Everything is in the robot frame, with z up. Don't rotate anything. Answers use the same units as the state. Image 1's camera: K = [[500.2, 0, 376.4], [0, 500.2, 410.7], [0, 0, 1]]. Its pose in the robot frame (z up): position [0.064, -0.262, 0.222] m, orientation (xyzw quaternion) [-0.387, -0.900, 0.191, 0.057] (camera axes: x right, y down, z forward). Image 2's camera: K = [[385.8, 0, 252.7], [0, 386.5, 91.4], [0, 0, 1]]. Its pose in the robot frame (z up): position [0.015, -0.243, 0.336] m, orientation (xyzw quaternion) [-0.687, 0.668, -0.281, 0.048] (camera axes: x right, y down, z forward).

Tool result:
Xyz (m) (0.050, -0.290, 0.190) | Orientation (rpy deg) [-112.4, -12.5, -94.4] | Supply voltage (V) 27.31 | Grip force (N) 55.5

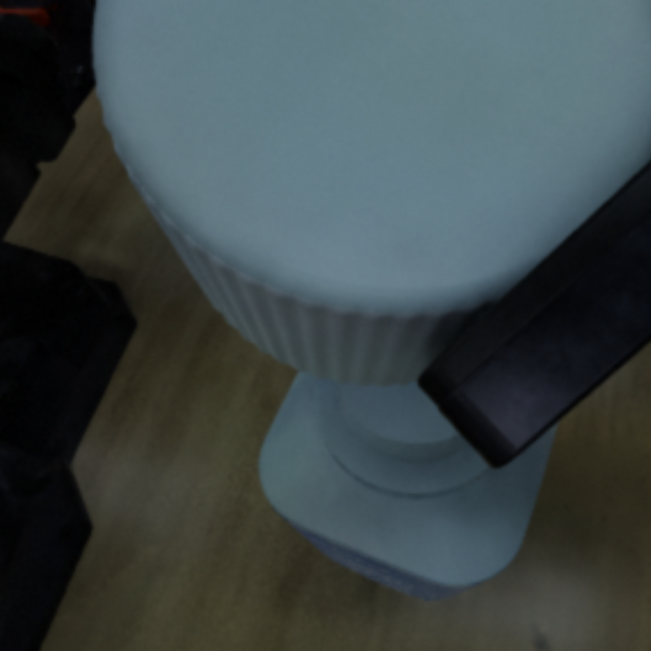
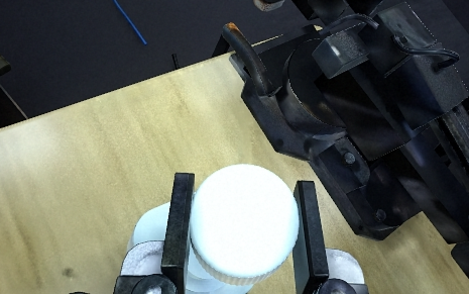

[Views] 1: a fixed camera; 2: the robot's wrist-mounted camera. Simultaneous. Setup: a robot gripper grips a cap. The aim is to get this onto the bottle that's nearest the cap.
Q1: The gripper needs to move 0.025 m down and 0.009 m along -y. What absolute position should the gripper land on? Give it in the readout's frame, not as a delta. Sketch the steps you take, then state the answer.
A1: Now at (0.050, -0.290, 0.190)
Move by (0.000, -0.009, -0.025)
x: 0.050 + 0.000 = 0.050
y: -0.290 - 0.009 = -0.299
z: 0.190 - 0.025 = 0.165
Answer: (0.050, -0.299, 0.165)

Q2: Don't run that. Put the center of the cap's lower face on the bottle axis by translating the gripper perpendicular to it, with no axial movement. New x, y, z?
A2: (0.047, -0.285, 0.190)

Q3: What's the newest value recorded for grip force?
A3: 55.5 N
